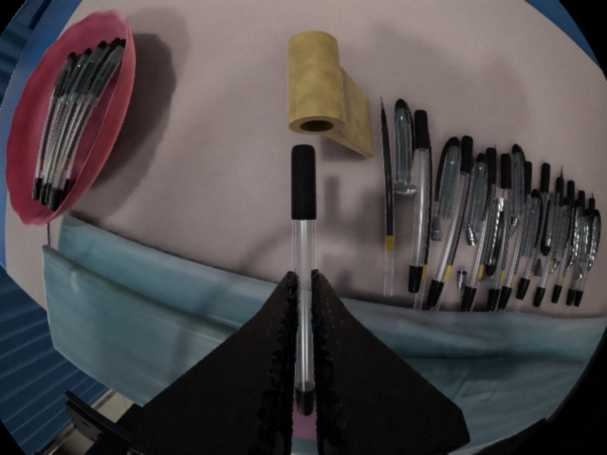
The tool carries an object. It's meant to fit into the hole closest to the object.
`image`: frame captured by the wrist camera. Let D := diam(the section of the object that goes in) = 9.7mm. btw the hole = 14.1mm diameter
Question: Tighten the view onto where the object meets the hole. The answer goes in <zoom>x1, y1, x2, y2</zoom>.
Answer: <zoom>240, 80, 410, 250</zoom>
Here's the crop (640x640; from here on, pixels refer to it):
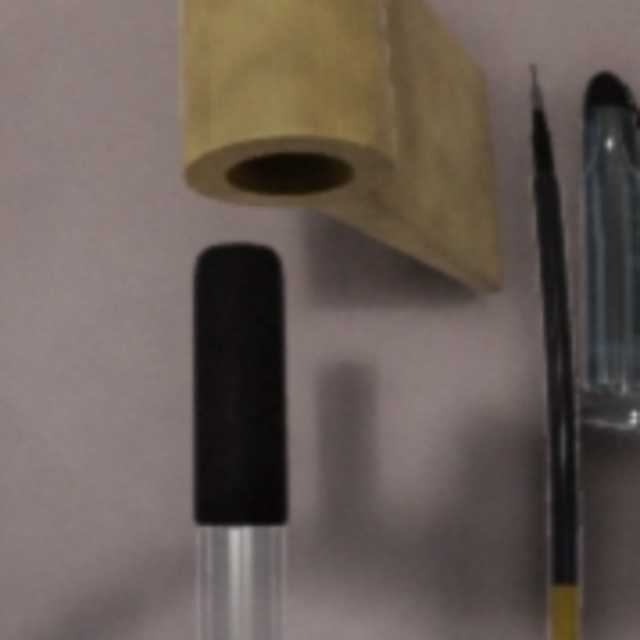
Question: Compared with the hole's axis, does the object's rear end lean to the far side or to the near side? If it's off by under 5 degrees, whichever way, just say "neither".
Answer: neither
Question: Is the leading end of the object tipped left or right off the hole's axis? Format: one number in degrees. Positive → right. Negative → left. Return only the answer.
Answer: +1.2
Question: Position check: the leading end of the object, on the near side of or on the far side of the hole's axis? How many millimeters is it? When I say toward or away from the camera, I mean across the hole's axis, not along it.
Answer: Near side, 3 mm
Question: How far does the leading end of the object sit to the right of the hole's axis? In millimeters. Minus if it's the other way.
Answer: -6
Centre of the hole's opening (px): (290,175)
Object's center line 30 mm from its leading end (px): (241,539)
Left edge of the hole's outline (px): (224,177)
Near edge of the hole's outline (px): (291,151)
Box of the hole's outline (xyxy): [225, 152, 354, 195]
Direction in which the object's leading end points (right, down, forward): [-0.01, -1.00, -0.06]
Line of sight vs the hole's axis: 69.8 degrees
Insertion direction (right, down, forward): [-0.03, -1.00, -0.05]
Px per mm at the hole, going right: 9.2
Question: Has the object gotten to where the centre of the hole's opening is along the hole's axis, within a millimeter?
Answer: No
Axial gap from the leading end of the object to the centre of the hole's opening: 10 mm
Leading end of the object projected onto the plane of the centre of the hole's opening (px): (235,168)
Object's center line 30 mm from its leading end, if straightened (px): (247,539)
